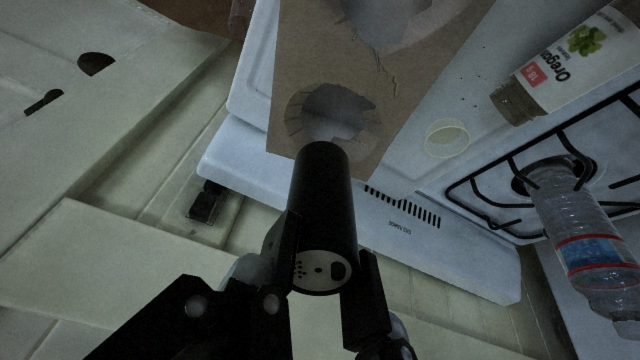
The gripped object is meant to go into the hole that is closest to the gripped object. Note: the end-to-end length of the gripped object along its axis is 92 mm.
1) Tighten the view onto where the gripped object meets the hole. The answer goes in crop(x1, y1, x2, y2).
crop(180, 10, 510, 340)
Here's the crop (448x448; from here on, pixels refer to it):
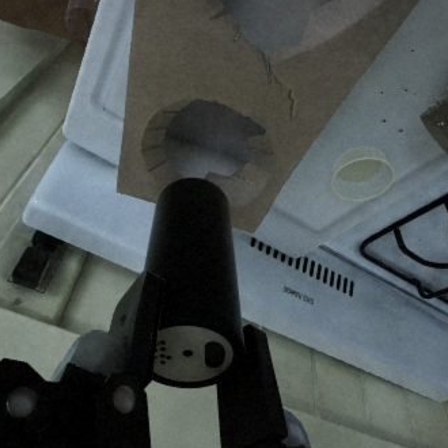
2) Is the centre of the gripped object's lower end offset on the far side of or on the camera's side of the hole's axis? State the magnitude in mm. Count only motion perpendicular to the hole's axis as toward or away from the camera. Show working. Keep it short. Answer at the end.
Leading end at [192, 210], hole at [207, 161]
Gap along the axis ≈ 39.8 mm
Pushed straight in, it lands at [203, 164]
Its miss has a component of 4.0 px away from the camera
Scale that way ≈ 1.27 px/mm
Offset = 4.0 / 1.27 = 3.1 mm
Answer: Far side, 3.1 mm
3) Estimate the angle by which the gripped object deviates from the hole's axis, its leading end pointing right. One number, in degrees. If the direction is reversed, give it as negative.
-6
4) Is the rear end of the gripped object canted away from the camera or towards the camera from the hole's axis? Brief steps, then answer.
If it were straight, the gripped object would be seen about 48° from end-on
It's seen about 31° from end-on
Its rear end leans 48 - 31 = 17° towards the camera, so its leading end points away from the camera
Answer: Towards
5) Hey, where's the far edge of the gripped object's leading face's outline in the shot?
[186, 240]
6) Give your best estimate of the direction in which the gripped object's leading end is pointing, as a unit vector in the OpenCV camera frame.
[0.03, -0.56, 0.83]
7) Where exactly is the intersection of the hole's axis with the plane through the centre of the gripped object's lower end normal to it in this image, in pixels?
[196, 207]
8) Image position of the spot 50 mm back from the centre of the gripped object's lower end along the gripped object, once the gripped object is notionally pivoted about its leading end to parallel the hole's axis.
[173, 290]
